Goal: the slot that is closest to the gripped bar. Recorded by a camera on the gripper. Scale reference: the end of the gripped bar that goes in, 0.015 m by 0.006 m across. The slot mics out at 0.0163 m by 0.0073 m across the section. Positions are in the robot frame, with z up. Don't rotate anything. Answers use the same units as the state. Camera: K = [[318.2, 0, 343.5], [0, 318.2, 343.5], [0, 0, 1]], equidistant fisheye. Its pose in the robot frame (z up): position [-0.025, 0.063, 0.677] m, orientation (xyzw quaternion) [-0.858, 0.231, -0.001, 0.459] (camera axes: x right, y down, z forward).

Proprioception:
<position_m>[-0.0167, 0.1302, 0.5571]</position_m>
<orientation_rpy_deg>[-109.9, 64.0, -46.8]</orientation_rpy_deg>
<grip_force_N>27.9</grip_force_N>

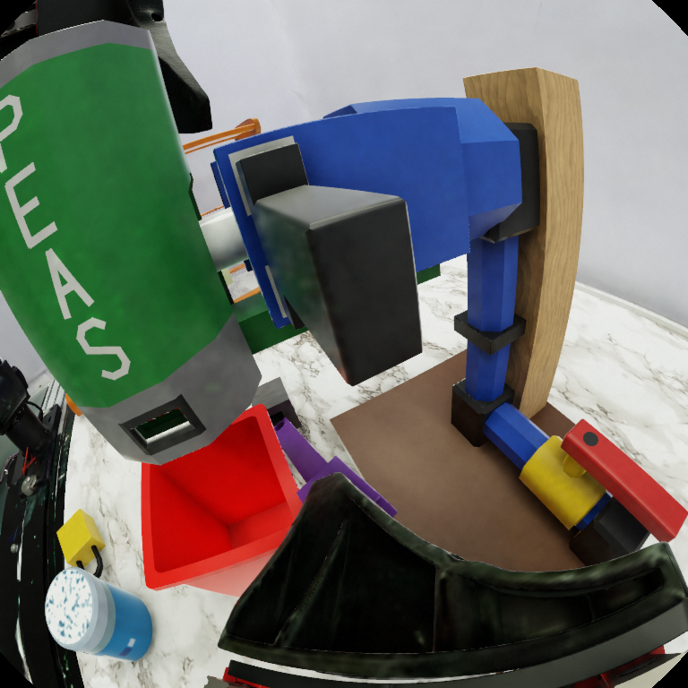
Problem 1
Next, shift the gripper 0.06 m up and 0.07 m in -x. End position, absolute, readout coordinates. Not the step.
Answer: [-0.0867, 0.1302, 0.6171]
